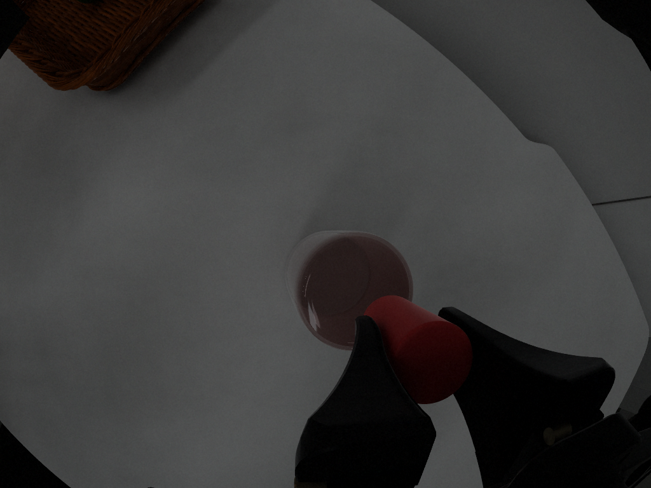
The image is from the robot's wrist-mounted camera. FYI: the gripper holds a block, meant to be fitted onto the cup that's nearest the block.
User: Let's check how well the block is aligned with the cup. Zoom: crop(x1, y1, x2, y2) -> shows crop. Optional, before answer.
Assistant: crop(200, 200, 470, 470)
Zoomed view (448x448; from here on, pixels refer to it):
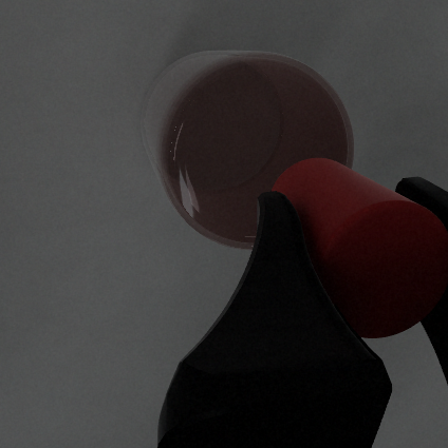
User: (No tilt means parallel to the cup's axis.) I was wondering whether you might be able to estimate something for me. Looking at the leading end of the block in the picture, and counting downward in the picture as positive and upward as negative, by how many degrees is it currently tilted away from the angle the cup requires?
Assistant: +2°
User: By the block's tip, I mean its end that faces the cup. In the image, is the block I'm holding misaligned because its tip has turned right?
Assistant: Yes
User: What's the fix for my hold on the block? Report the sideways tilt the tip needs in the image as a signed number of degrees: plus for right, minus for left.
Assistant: -7°
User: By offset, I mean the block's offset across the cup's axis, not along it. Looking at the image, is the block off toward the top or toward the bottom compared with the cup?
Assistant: It's off toward the bottom of the image.
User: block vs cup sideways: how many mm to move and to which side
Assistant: 14 mm, left
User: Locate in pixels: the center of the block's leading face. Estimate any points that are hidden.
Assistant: [315, 204]
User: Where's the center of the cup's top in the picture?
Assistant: [265, 157]
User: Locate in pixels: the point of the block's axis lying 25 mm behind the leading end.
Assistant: [339, 227]
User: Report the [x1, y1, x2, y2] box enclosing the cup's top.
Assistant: [169, 61, 353, 248]
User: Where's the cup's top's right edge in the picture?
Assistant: [354, 153]
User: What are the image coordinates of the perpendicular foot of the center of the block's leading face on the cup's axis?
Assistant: [268, 160]
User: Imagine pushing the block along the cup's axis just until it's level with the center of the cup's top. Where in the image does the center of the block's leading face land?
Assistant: [311, 201]
